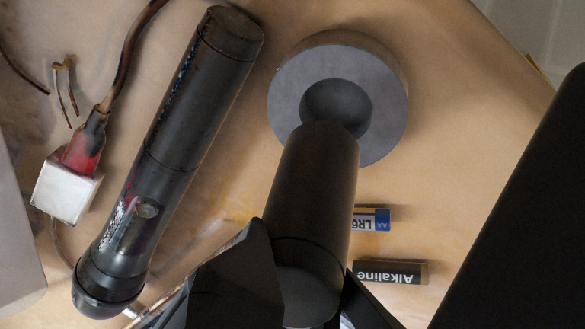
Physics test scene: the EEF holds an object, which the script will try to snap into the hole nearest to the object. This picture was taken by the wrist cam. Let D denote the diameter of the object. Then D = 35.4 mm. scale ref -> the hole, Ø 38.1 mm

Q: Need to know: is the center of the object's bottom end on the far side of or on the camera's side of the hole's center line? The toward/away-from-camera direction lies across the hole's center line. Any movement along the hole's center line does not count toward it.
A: Far side
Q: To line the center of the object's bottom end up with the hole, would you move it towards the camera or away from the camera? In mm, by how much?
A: Towards, 6.1 mm
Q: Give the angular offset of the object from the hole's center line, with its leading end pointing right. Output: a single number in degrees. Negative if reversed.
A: -1
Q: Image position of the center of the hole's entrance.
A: (335, 112)
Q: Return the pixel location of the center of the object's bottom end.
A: (322, 153)
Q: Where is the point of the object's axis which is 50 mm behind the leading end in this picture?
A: (306, 223)
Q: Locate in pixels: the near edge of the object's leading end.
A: (330, 121)
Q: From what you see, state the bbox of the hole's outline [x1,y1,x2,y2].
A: [299, 77, 373, 144]
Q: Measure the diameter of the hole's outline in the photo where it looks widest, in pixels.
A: 74 px
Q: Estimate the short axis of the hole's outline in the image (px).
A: 66 px
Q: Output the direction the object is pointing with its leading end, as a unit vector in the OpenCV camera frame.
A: [0.17, -0.56, 0.81]
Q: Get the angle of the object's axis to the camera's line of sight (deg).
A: 34°
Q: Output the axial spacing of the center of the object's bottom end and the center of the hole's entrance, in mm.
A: 30.7 mm
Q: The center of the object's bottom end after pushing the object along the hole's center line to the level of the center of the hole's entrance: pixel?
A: (329, 122)
